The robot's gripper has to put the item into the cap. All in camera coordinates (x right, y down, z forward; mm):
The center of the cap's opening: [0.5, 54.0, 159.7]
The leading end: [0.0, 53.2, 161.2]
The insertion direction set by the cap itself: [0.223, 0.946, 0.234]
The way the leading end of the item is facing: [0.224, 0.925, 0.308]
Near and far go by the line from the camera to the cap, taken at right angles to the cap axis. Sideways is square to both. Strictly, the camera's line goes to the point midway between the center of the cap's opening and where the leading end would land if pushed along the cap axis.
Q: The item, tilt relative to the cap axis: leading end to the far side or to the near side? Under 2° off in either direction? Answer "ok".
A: far side
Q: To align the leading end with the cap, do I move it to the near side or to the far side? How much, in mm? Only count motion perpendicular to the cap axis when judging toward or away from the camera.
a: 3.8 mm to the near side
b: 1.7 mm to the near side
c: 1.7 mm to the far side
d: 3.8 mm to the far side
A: b
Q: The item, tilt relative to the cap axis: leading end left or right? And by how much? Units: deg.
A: 1° right
